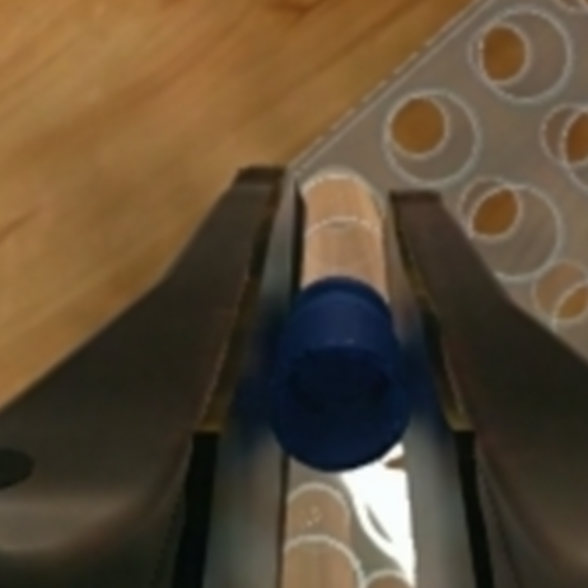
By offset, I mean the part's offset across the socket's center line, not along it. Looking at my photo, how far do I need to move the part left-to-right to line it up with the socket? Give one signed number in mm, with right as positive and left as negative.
+0.6 mm
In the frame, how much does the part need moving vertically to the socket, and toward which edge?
2.3 mm, toward the top edge
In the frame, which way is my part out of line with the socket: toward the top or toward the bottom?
bottom
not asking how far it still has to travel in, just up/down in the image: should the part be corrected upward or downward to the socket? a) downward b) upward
b
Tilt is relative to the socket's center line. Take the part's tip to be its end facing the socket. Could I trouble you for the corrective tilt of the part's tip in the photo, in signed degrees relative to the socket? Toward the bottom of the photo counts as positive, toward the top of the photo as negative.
+16°
